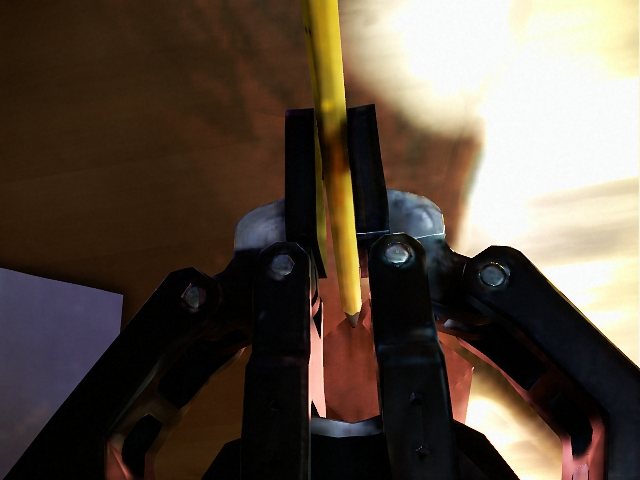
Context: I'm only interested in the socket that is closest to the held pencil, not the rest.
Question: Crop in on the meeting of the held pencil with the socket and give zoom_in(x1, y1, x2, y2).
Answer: zoom_in(260, 270, 400, 410)
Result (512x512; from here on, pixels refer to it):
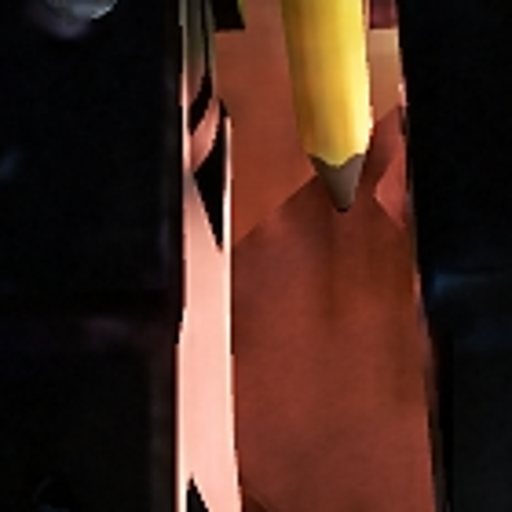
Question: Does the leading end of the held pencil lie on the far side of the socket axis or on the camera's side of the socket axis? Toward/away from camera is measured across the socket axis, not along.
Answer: camera's side
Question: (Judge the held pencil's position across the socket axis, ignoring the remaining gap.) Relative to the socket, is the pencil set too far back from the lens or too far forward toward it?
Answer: Too far forward toward the lens, 1.9 mm.
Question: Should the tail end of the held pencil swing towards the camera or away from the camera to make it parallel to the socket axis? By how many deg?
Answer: 5 degrees away
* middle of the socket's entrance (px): (431, 189)
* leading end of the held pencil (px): (342, 207)
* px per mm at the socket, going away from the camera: 7.8
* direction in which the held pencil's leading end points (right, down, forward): [0.10, 0.59, 0.80]
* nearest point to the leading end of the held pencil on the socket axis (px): (430, 183)
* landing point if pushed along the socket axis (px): (343, 213)
